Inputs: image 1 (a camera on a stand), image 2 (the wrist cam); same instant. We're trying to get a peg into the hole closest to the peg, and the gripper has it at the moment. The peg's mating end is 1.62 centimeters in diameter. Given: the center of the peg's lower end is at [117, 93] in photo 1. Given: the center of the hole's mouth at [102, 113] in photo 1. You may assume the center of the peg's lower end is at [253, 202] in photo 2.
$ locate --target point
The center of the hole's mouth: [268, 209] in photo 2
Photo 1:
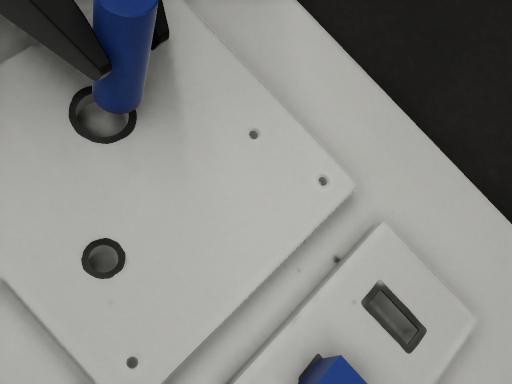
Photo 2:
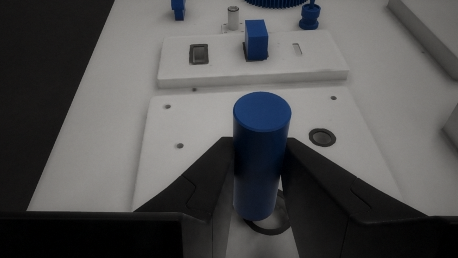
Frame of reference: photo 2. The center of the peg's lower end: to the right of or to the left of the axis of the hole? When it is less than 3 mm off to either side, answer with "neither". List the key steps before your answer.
Bottom at [253, 202], hole at [268, 209]
Gap along the axis ≈ 6.7 mm
Pushed straight in, it lands at [253, 211]
Its miss has a component of 14.9 px to the left
Scale that way ≈ 2.52 px/mm
Offset = 14.9 / 2.52 = 5.9 mm
=> Left

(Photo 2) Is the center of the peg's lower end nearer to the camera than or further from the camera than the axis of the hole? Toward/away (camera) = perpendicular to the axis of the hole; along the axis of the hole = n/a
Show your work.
Photo 2: bottom at [253, 202], hole at [268, 209]
Photo 1: bottom at [117, 93], hole at [102, 113]
Let g be the gap along the axis, d the offset away from photo 2's camera, and s the offset to the right in photo 2
s ≈ -5.9 mm
In photo 2 it looks 1.9 mm out along the axis: 0.53 g + 0.85 d + 0.03 s = 1.9
In photo 1 it looks 7.4 mm out along the axis: 0.46 g - 0.73 d - 0.5 s = 7.4
Solving: g = 6.8 mm, d = -1.8 mm
=> Nearer

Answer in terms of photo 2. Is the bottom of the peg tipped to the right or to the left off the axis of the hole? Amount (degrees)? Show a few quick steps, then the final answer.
Bottom at [253, 202]
30 mm back along its center line: [258, 153]
If it were straight, that would be at [257, 150]
The difference has a component of 1.3 px to the right
At about 3.13 px/mm, that's 1.3 / 3.13 = 0.4 mm
Its upper end leans asin(0.4 / 30) = 1° that way, so its bottom points to the left
=> 1 degree left

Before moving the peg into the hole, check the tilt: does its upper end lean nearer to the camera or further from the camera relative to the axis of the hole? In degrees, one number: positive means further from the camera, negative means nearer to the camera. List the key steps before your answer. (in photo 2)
If it were straight, the peg would be seen about 33° from end-on
It's seen about 31° from end-on
Its upper end leans 33 - 31 = 2° nearer to the camera, so its bottom points further from the camera
=> -2
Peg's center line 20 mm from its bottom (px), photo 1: [121, 57]
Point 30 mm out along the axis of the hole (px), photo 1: [108, 65]
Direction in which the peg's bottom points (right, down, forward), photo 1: [-0.27, 0.37, 0.89]
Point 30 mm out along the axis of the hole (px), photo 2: [274, 161]
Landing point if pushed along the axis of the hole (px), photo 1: [116, 102]

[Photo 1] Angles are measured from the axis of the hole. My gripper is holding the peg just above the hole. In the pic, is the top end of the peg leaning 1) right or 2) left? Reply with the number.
2
